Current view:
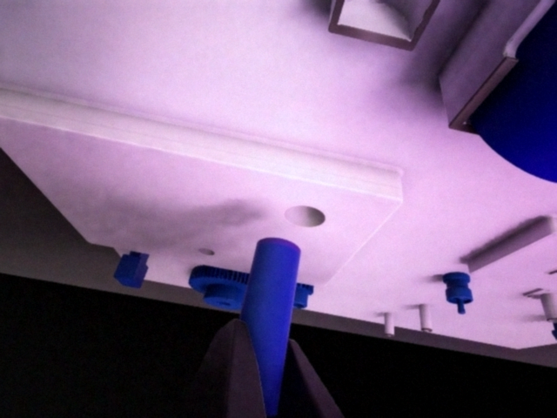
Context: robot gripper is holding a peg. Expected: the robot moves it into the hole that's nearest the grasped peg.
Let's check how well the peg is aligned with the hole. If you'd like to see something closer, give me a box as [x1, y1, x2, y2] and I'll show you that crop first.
[80, 108, 390, 418]
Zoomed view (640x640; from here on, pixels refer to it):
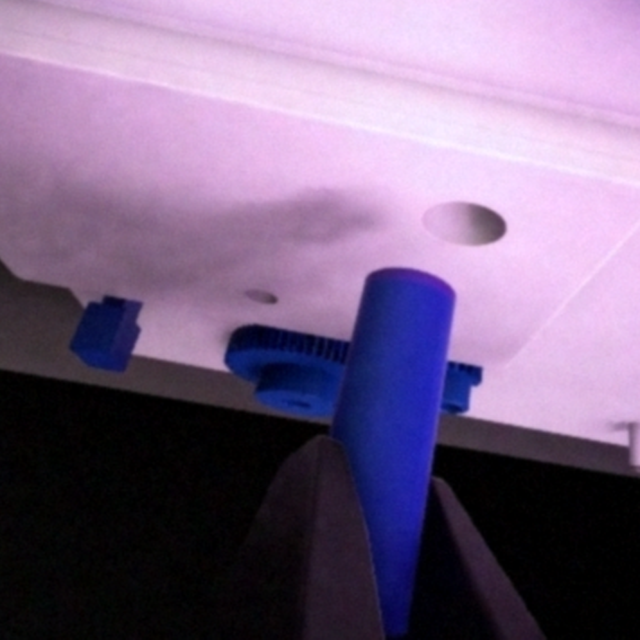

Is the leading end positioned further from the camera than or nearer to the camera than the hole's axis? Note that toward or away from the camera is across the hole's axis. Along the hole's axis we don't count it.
Nearer

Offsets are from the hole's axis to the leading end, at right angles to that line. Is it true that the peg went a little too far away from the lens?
No

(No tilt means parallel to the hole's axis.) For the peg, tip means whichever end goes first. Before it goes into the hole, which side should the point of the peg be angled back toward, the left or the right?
It should be angled back toward the left.

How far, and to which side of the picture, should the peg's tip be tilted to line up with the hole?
2° to the left
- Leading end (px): (410, 287)
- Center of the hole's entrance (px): (463, 225)
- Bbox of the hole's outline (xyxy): [421, 202, 506, 246]
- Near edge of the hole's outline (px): (467, 203)
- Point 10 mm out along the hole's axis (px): (458, 270)
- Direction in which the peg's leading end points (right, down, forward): [0.18, -0.84, 0.52]
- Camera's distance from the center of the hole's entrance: 12.7 cm
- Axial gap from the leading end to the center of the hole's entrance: 19 mm
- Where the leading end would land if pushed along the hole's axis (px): (425, 196)
